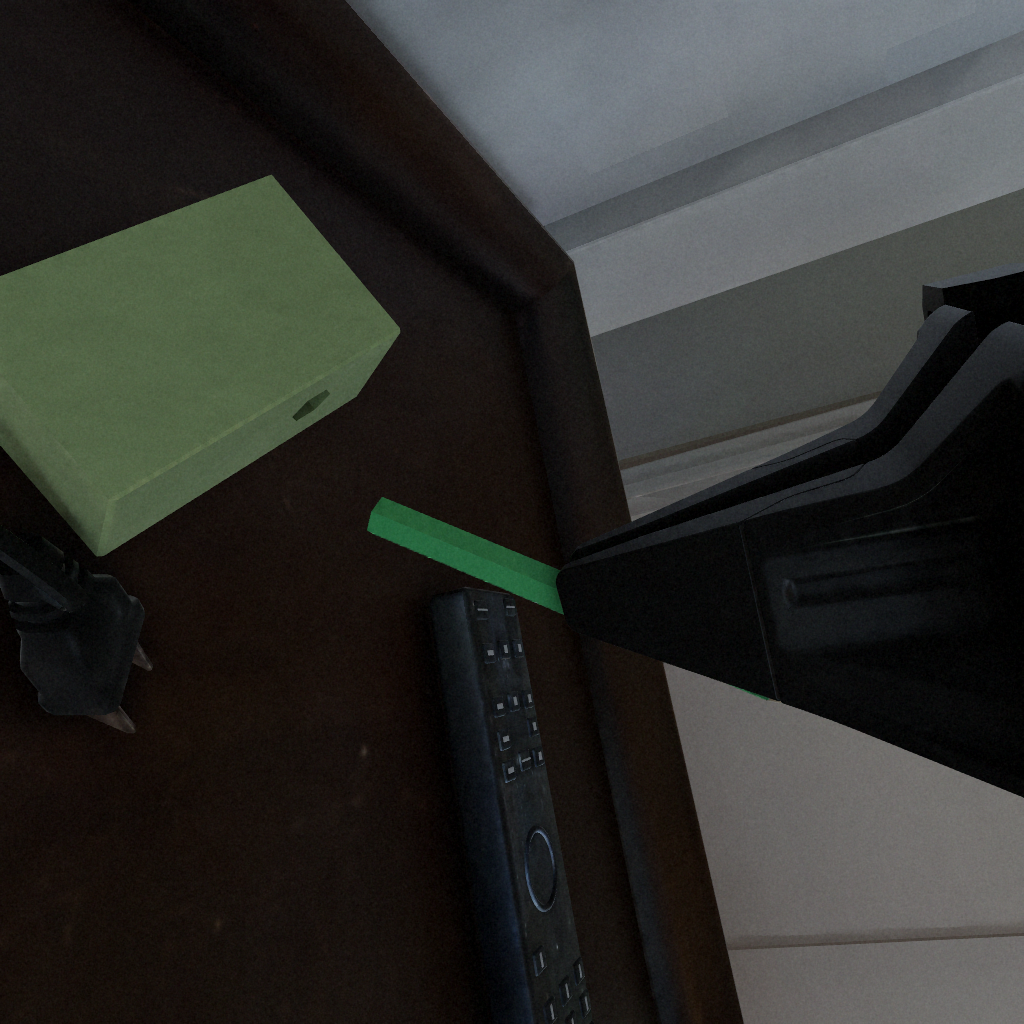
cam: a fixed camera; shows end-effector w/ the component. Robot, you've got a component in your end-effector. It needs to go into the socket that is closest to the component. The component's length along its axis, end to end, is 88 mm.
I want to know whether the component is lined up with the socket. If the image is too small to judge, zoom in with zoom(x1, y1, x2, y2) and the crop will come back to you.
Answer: zoom(230, 330, 580, 680)
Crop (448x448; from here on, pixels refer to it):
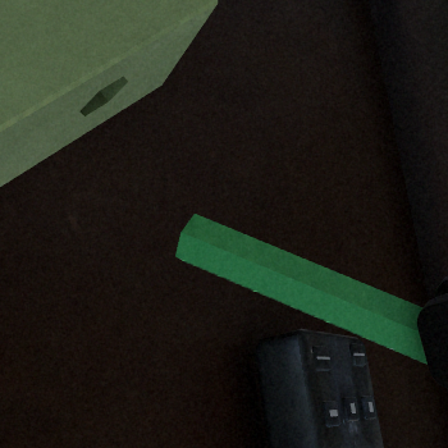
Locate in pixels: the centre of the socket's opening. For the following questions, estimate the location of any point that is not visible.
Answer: [104, 96]
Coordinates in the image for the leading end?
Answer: [188, 237]
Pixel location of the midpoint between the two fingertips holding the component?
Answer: [435, 339]
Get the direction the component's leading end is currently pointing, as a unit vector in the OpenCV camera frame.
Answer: [-0.91, -0.37, 0.19]
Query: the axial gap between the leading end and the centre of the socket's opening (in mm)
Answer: 21 mm
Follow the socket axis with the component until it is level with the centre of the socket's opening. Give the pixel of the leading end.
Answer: [94, 126]
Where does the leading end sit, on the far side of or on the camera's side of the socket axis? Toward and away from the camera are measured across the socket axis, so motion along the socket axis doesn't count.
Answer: far side
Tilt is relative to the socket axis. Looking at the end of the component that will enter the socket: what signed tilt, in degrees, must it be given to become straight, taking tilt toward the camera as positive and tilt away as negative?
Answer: 17°
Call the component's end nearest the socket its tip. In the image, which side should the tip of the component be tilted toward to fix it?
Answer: Right
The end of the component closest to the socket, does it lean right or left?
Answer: It leans left.
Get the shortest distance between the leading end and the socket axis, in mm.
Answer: 12 mm
